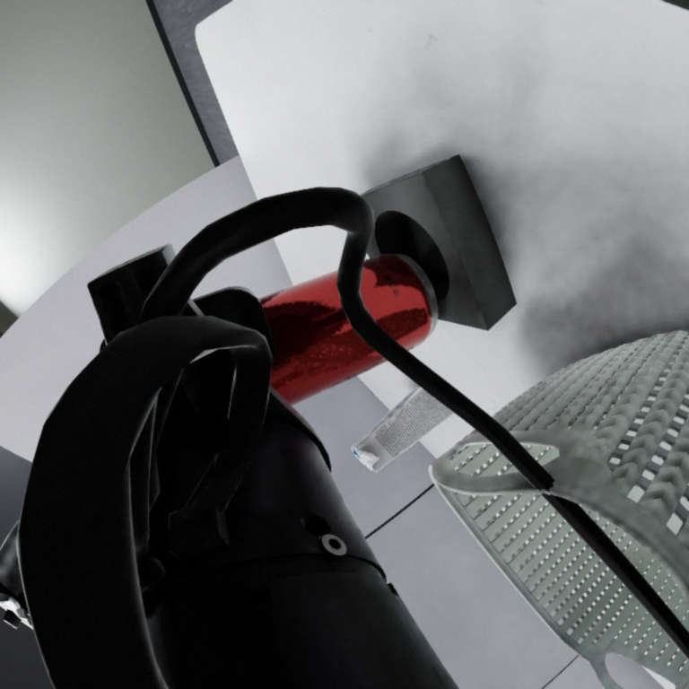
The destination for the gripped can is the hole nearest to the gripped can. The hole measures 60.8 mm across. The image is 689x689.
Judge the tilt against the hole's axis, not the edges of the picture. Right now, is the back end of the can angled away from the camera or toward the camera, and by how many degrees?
Toward the camera, 5.0 degrees
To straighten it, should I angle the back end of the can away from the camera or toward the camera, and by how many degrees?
Away from the camera, 5.0 degrees
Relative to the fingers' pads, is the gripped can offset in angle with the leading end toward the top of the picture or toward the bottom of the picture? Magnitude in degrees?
down, 0.2°
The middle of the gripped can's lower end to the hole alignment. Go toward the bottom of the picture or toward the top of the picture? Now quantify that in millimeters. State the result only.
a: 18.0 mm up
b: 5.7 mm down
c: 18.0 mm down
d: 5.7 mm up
a
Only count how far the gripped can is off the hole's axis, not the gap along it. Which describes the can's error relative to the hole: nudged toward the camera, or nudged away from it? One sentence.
It's nudged away from the camera.
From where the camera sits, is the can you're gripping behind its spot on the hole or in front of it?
Behind
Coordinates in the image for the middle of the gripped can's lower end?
(410, 295)
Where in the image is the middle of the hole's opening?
(409, 258)
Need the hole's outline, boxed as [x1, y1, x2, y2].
[374, 210, 449, 303]
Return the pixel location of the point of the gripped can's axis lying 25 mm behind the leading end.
(375, 310)
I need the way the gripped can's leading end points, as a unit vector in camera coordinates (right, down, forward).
[0.87, -0.38, 0.31]
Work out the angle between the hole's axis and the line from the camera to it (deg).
60.1°
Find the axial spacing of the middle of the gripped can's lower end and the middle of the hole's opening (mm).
7.1 mm
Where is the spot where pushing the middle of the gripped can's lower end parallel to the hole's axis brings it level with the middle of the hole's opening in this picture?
(418, 289)
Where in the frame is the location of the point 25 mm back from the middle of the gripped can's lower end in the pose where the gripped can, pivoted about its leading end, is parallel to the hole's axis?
(378, 318)
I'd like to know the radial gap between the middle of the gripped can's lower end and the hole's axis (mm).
22.4 mm
